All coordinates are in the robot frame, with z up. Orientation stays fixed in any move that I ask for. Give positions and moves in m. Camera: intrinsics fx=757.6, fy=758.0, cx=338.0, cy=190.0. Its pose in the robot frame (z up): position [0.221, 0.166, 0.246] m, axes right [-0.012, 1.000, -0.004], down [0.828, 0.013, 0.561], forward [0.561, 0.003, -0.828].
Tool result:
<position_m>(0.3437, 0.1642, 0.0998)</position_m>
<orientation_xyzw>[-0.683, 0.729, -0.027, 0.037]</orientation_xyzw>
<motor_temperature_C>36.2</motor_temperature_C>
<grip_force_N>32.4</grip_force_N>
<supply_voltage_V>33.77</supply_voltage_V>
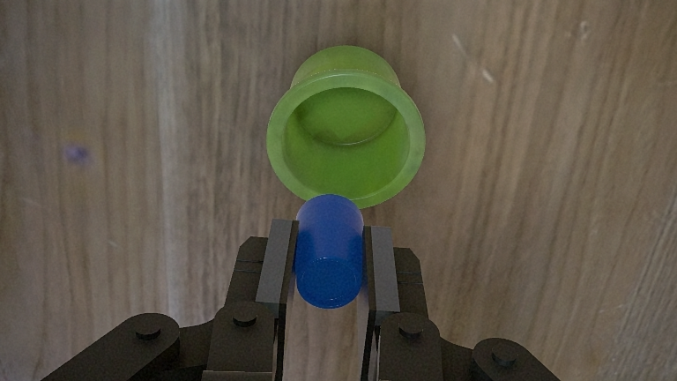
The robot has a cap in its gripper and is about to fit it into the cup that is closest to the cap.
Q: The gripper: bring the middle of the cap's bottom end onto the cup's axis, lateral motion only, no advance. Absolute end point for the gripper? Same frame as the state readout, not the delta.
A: (0.3464, 0.1689, 0.0998)
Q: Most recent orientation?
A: [-0.683, 0.729, -0.027, 0.037]
